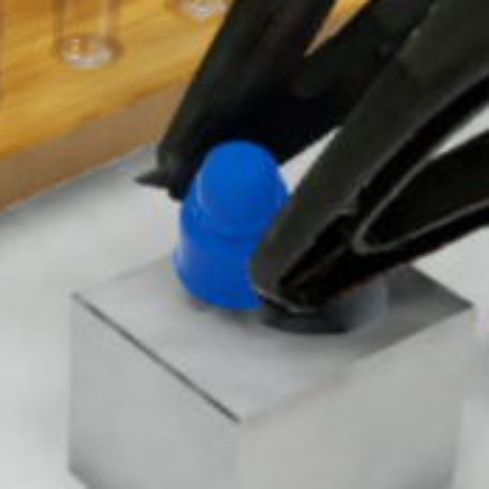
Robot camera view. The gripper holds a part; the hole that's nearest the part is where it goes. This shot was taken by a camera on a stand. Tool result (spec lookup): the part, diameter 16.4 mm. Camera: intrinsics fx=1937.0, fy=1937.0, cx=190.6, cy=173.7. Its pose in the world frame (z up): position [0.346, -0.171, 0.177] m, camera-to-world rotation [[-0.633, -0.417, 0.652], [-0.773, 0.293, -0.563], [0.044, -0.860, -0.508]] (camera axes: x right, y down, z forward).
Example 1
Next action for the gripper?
Tilt the part's back end 17.9° further from the camera, pivoting on its leading end. Move the part 1.02 cm to the right. Then slide it straight in.
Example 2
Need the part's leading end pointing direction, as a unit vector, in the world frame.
[0.22, -0.22, -0.95]
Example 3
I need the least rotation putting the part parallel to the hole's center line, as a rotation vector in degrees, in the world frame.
[13, 13, 0]
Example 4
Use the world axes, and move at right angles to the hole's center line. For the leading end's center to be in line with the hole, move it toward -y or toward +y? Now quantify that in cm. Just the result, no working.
0.77 cm -y
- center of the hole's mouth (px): [309, 290]
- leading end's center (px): [235, 261]
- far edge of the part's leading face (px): [239, 214]
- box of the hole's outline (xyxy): [231, 247, 387, 335]
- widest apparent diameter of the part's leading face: 122 px
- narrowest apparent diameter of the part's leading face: 94 px
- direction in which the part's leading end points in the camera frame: [-0.01, 0.66, 0.75]
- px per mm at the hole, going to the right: 7.4
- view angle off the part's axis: 39.1°
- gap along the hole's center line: 0.40 cm
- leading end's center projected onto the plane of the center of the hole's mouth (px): [234, 285]
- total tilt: 17.9°
